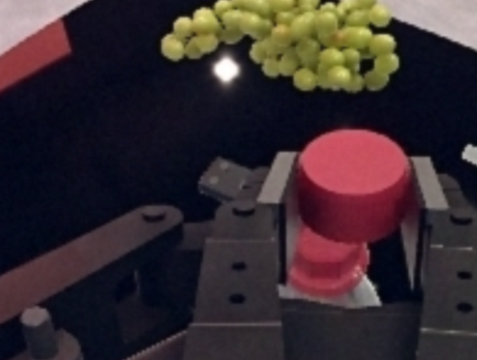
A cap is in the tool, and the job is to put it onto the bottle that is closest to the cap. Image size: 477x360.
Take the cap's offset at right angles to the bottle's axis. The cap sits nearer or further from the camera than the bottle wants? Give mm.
Nearer, 7.1 mm.
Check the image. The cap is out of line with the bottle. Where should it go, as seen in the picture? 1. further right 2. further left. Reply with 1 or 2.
2
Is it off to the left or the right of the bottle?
right
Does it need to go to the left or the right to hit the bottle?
left
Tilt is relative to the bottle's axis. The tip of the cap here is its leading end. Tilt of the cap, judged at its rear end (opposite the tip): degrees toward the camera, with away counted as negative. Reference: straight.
-11°
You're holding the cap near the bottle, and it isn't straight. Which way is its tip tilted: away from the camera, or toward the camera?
toward
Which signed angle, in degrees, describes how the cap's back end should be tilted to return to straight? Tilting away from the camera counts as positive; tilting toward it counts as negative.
-11°
